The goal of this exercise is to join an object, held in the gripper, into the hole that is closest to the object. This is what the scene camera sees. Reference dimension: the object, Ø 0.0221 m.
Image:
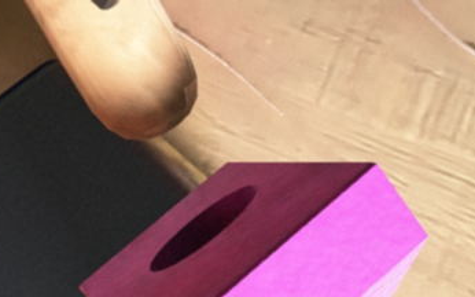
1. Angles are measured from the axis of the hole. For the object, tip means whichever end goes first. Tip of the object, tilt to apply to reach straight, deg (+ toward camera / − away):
2.7°

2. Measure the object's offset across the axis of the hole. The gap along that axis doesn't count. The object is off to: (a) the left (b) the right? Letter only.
b

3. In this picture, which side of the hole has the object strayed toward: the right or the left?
It has strayed toward the right.

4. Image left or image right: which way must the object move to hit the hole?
Image left

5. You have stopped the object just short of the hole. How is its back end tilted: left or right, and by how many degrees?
Right, 6.5°

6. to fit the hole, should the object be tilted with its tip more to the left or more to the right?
right
